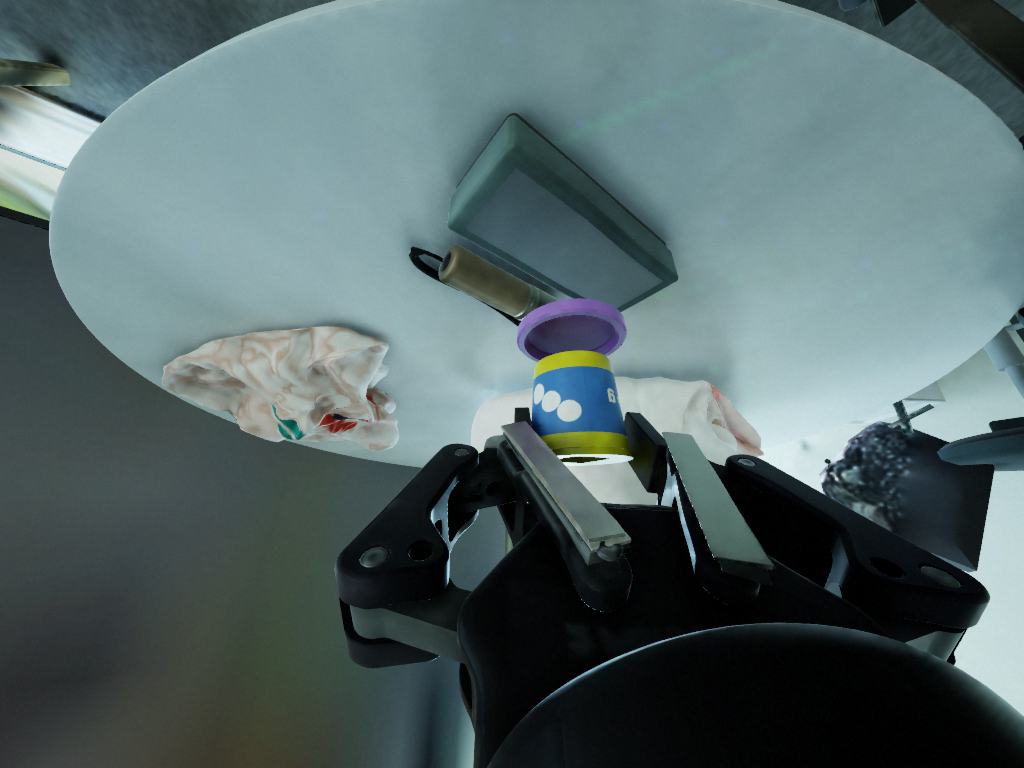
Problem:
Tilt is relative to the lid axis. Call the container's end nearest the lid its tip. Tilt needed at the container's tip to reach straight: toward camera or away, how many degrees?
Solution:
Away, 5°
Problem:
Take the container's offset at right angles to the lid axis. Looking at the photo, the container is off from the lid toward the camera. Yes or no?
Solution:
No
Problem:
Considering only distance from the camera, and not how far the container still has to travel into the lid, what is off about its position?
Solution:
It is too far from the camera
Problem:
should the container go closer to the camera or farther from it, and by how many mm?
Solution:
closer to the camera, 12.7 mm
